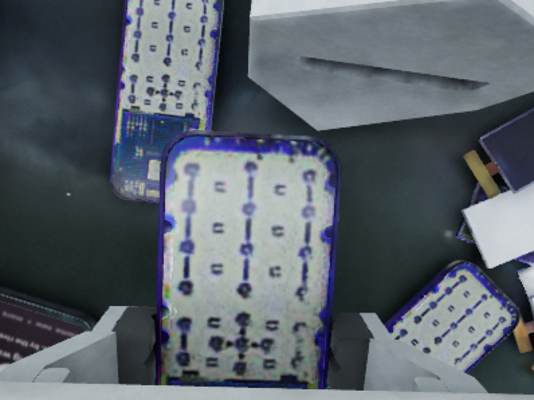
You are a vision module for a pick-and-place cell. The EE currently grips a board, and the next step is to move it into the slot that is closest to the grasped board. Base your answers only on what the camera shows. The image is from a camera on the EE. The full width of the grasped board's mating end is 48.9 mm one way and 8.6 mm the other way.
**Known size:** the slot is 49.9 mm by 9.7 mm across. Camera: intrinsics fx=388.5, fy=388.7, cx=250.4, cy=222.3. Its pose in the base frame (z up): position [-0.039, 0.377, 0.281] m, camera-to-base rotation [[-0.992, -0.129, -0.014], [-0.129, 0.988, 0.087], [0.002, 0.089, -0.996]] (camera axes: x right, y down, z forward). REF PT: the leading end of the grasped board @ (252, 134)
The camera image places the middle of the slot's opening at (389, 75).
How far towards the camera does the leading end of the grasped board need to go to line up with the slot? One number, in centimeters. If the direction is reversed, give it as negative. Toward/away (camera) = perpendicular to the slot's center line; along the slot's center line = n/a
-0.51

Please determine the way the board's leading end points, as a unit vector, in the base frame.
[0.08, -1.00, 0.03]

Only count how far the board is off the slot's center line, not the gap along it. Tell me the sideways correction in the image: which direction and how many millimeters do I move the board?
Right, 34.3 mm

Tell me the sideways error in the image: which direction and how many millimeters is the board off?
Left, 34.3 mm

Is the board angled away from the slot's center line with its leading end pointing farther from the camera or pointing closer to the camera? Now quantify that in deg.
2.4 degrees closer

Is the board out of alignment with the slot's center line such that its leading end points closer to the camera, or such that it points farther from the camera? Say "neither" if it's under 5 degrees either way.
neither

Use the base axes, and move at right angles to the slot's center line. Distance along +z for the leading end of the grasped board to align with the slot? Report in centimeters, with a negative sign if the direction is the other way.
0.00

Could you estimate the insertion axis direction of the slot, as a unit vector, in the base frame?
[0.00, -1.00, 0.00]

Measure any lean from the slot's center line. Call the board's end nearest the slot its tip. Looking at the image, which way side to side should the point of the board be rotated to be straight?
Right

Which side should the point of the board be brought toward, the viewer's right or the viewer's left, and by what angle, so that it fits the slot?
The viewer's right, 4.5°
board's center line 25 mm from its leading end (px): (248, 224)
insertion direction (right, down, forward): [0.13, -0.99, -0.09]
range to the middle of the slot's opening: 11.8 cm
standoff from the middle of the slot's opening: 2.04 cm
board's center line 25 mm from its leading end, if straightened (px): (240, 224)
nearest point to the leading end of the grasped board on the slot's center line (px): (377, 150)
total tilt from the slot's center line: 5.1 degrees
